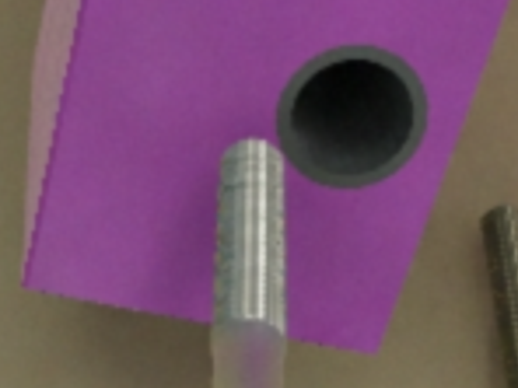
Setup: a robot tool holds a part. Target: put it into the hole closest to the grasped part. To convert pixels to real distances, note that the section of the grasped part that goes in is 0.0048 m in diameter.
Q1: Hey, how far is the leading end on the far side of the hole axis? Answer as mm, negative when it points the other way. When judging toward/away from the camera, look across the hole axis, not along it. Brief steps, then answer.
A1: Leading end at [252, 164], hole at [352, 118]
Gap along the axis ≈ 2.7 mm
Pushed straight in, it lands at [249, 148]
Its miss has a component of 1.3 px to the far side
Scale that way ≈ 12.29 px/mm
Offset = 1.3 / 12.29 = 0.1 mm
Final answer: 0.1
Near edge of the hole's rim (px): [339, 61]
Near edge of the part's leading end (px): [244, 135]
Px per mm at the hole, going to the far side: 12.3
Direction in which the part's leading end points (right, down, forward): [0.00, -0.65, 0.76]
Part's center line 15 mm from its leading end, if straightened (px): [271, 265]
